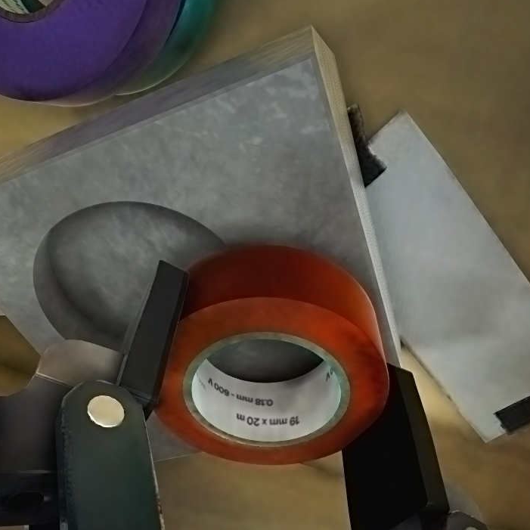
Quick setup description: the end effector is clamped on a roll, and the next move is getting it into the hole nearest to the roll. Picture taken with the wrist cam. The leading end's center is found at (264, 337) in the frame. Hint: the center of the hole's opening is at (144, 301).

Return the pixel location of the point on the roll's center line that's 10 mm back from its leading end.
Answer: (264, 366)
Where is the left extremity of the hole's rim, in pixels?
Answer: (33, 281)
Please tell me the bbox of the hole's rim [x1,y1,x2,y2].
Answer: [32, 201, 254, 375]
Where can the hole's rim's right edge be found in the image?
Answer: (252, 320)
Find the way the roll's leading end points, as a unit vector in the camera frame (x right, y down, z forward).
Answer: [0.05, -0.67, 0.74]
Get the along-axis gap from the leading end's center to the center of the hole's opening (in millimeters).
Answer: 5.1
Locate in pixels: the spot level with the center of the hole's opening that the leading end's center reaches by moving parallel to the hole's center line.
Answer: (265, 323)
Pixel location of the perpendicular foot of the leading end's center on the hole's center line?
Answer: (140, 315)
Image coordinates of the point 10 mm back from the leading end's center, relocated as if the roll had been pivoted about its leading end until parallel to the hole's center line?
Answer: (263, 366)
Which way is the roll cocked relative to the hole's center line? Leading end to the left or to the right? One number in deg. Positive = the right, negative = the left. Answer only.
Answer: -0.8
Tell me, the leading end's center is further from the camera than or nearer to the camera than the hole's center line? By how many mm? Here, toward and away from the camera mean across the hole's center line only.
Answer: 0.1 mm further
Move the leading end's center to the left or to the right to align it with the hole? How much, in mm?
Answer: 30.1 mm left
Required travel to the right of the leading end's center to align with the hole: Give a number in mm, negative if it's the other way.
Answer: -30.1
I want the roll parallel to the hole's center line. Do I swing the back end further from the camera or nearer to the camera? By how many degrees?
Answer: 0.5° further
